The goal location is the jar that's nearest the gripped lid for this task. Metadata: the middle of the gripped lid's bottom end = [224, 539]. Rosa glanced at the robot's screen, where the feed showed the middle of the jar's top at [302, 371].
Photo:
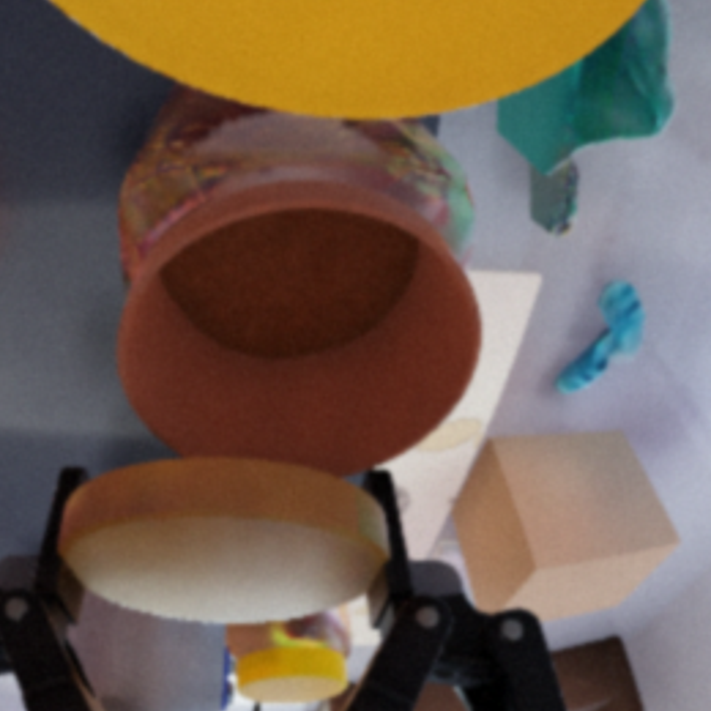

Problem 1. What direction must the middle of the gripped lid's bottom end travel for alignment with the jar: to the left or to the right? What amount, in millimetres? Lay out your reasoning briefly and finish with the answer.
Leading end at [224, 539], jar at [302, 371]
Gap along the axis ≈ 9.2 mm
Pushed straight on, it lands at [225, 509]
Its miss has a component of 78.6 px to the left
Scale that way ≈ 4.43 px/mm
Offset = 78.6 / 4.43 = 17.7 mm
Final answer: Right, 17.7 mm

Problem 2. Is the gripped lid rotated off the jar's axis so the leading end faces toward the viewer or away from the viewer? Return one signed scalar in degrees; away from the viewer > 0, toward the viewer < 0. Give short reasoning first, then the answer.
Leading end at [224, 539]
10 mm back along its center line: [223, 576]
If it were straight, that would be at [223, 574]
The difference has a component of 2.7 px away from the viewer
At about 1.91 px/mm, that's 2.7 / 1.91 = 1.4 mm
Its rear end leans asin(1.4 / 10) = 8° that way, so its leading end points toward the viewer
Final answer: -8

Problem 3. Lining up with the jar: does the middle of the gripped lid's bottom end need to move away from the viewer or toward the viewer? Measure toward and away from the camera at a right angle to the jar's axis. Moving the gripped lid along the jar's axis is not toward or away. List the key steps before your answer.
Leading end at [224, 539], jar at [302, 371]
Gap along the axis ≈ 9.2 mm
Pushed straight on, it lands at [225, 509]
Its miss has a component of 134.3 px away from the viewer
Scale that way ≈ 2.84 px/mm
Offset = 134.3 / 2.84 = 47.3 mm
Final answer: Toward

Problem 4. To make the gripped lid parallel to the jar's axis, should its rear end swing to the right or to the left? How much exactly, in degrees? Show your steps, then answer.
Leading end at [224, 539]
10 mm back along its center line: [223, 576]
If it were straight, that would be at [223, 574]
The difference has a component of 0.3 px to the left
At about 4.23 px/mm, that's 0.3 / 4.23 = 0.1 mm
Its rear end leans asin(0.1 / 10) = 1° that way, so its leading end points to the right
Final answer: Right, 1 degree

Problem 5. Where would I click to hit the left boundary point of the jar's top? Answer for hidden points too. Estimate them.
[117, 374]

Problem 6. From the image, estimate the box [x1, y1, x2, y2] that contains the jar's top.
[116, 198, 482, 484]

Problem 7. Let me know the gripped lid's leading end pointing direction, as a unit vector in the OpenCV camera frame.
[0.01, -0.67, 0.74]

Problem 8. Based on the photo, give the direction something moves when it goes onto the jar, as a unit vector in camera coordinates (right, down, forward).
[0.01, -0.56, 0.83]
